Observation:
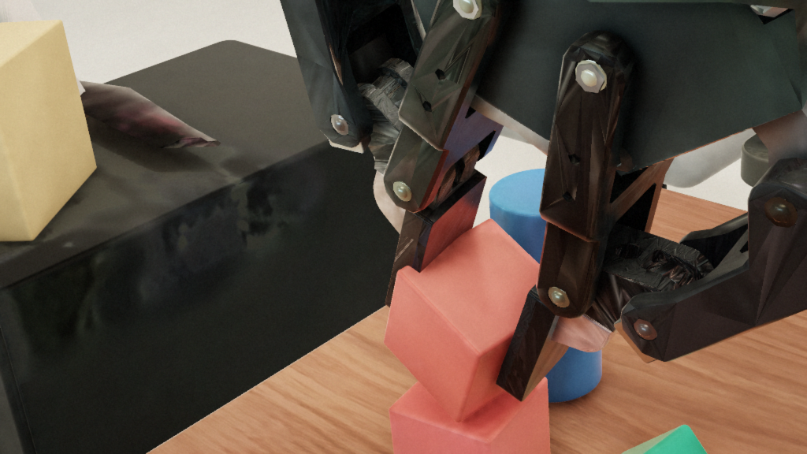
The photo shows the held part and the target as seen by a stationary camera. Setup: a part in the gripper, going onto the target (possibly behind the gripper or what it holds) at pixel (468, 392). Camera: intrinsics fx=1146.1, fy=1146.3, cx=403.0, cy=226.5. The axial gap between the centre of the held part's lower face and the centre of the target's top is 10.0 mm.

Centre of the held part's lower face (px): [463, 354]
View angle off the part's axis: 36.0°
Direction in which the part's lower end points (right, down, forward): [-0.13, 0.65, 0.75]
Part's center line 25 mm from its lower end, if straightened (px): [456, 265]
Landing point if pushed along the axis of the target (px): [466, 387]
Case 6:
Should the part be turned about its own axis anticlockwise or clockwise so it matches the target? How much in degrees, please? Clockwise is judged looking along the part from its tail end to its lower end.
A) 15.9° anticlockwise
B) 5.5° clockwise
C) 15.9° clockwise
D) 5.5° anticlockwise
A
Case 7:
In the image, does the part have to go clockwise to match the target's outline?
No.
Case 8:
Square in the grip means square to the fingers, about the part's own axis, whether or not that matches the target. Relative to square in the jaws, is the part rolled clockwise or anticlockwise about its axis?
Clockwise
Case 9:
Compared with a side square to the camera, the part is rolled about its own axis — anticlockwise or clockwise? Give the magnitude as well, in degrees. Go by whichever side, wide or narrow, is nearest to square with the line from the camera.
Clockwise, 35.0°
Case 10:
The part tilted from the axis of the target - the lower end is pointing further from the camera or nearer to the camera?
Further
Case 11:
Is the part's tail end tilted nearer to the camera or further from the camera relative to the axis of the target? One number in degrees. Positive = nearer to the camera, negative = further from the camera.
22.2
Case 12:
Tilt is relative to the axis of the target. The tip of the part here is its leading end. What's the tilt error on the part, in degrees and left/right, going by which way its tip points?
12.5° left
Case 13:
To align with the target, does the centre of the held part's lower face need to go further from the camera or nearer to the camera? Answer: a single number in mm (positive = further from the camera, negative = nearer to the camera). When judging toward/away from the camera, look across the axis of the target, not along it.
-1.9
